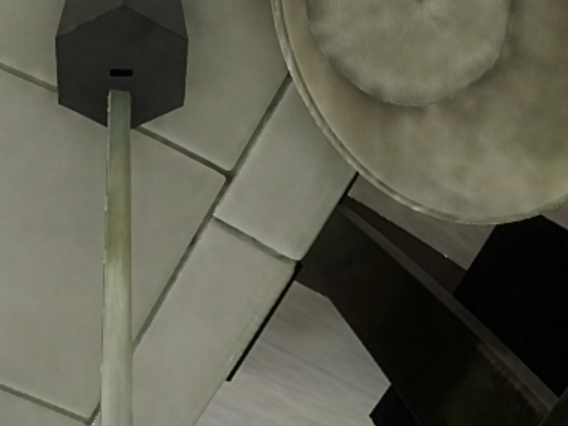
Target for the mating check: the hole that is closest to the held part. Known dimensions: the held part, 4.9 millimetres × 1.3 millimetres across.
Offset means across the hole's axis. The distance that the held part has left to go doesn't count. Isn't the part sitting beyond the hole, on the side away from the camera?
Yes
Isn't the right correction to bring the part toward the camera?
Yes
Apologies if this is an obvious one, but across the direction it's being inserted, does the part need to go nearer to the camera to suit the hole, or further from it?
nearer
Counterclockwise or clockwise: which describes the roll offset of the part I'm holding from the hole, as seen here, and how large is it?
Clockwise, 7.9°.
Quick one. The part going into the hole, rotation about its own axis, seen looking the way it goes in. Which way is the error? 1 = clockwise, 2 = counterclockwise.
1
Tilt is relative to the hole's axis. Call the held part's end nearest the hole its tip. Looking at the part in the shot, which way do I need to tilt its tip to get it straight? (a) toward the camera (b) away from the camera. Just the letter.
b
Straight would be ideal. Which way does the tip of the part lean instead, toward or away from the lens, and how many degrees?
Toward the lens, 5.9°
